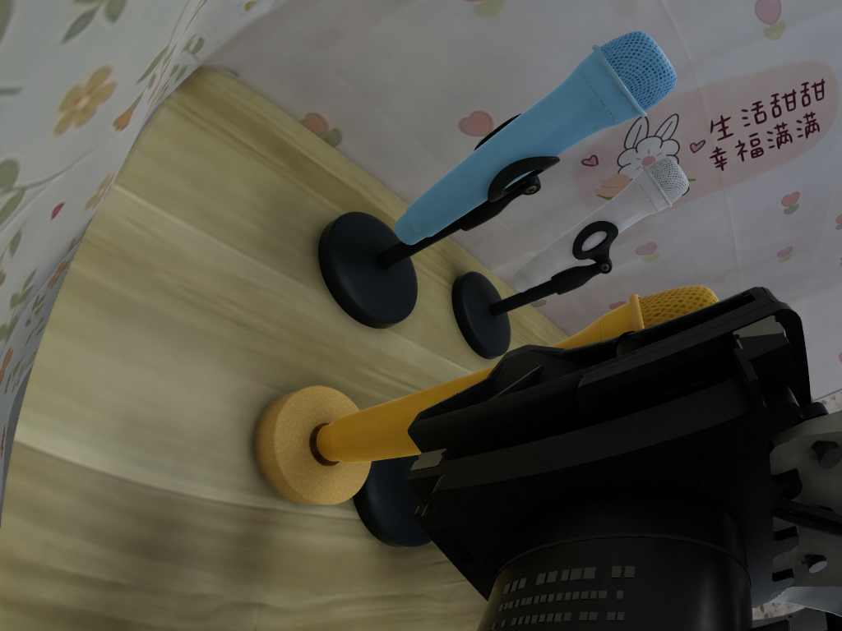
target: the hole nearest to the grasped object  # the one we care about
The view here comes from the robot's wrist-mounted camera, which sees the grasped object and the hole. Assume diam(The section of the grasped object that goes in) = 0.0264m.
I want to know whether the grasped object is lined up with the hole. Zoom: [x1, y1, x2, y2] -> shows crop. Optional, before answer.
[280, 370, 430, 520]
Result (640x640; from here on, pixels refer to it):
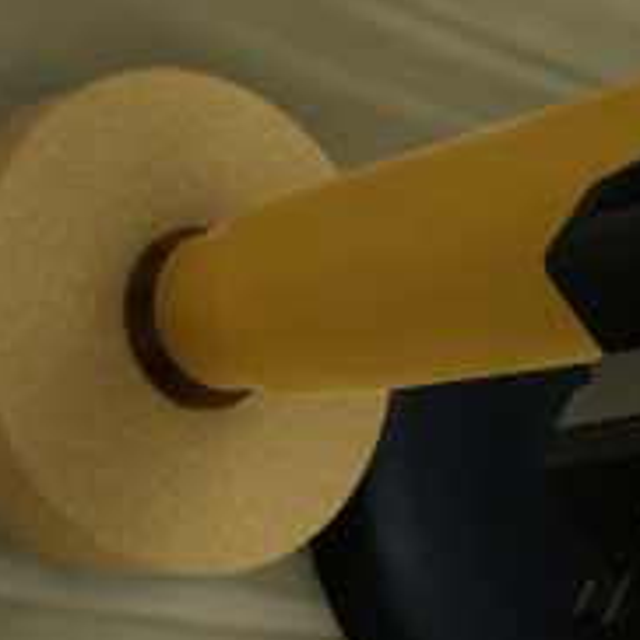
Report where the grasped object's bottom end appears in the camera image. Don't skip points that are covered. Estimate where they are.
[216, 312]
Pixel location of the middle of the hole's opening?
[201, 318]
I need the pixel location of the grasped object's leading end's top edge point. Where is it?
[200, 235]
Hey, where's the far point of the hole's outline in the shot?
[273, 305]
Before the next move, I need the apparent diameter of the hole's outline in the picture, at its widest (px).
186 px
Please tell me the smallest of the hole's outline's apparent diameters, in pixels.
149 px
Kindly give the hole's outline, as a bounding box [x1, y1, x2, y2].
[123, 226, 275, 411]
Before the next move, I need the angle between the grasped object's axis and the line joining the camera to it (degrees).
38°
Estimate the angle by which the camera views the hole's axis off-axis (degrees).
37°
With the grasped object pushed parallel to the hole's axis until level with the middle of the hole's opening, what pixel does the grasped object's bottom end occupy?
[209, 313]
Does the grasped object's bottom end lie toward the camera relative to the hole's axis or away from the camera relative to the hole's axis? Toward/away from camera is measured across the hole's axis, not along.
Away
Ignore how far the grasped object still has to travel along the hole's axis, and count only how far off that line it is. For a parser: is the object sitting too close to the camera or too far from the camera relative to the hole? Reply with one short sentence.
It is too far from the camera.
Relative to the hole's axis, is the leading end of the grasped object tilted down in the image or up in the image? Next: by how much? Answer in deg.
Down, 1°
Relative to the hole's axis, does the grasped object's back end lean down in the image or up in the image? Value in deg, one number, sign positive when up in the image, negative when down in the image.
1
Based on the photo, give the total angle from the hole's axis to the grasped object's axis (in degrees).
1°
